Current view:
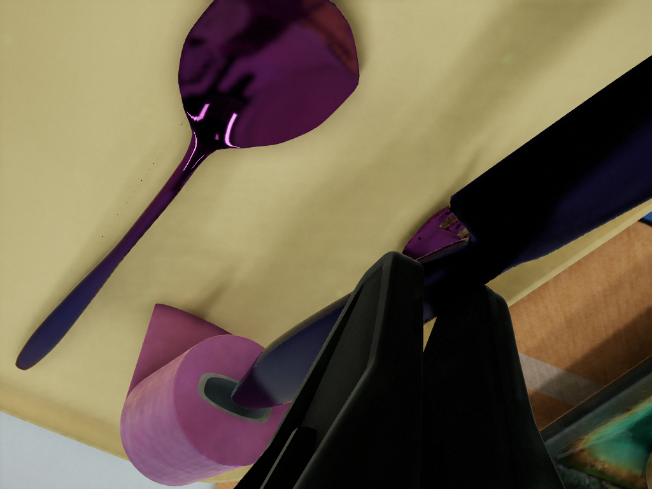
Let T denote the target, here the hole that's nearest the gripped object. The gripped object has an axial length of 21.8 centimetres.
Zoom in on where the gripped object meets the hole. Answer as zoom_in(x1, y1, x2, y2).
zoom_in(150, 239, 400, 489)
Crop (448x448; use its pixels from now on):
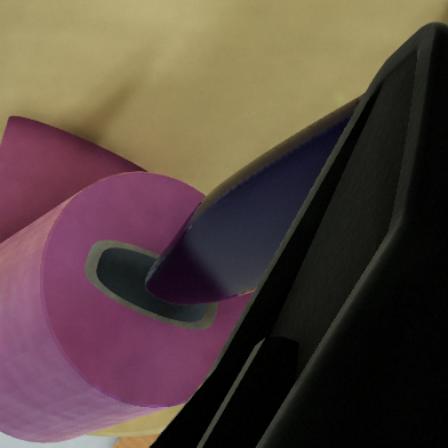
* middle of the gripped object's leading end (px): (163, 291)
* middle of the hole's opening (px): (153, 285)
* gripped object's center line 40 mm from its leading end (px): (279, 218)
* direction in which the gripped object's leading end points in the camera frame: [-0.46, 0.39, 0.80]
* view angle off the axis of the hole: 29 degrees
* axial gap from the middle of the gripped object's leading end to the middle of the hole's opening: 6.8 mm
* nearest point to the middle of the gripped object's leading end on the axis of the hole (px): (173, 275)
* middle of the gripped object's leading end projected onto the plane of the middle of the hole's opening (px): (143, 300)
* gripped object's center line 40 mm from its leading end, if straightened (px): (302, 226)
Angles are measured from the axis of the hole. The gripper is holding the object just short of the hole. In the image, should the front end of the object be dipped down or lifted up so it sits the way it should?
up
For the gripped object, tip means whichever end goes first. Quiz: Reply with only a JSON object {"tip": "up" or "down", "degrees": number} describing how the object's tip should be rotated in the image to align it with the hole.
{"tip": "up", "degrees": 3}
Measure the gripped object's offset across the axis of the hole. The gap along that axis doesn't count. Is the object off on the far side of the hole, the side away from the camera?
No
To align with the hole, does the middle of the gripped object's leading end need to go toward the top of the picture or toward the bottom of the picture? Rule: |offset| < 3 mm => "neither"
neither
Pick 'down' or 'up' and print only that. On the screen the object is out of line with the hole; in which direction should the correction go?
up
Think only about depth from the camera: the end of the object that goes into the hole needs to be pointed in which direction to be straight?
Toward the camera
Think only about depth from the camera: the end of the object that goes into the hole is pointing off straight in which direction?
Away from the camera
